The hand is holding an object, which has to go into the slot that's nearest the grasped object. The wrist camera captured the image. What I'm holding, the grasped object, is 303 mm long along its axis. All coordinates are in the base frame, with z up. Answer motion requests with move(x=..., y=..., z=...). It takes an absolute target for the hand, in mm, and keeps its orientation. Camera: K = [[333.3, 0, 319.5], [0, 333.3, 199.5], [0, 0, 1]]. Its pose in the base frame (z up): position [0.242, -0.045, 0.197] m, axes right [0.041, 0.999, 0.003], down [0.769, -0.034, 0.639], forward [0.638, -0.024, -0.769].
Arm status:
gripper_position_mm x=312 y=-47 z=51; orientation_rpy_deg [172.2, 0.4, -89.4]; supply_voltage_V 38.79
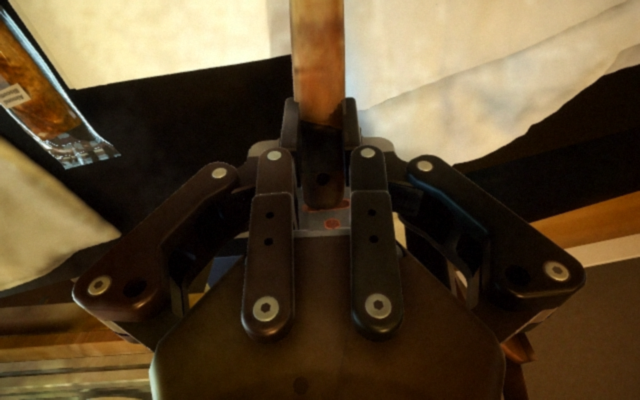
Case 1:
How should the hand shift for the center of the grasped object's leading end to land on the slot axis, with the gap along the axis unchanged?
move(x=312, y=-44, z=49)
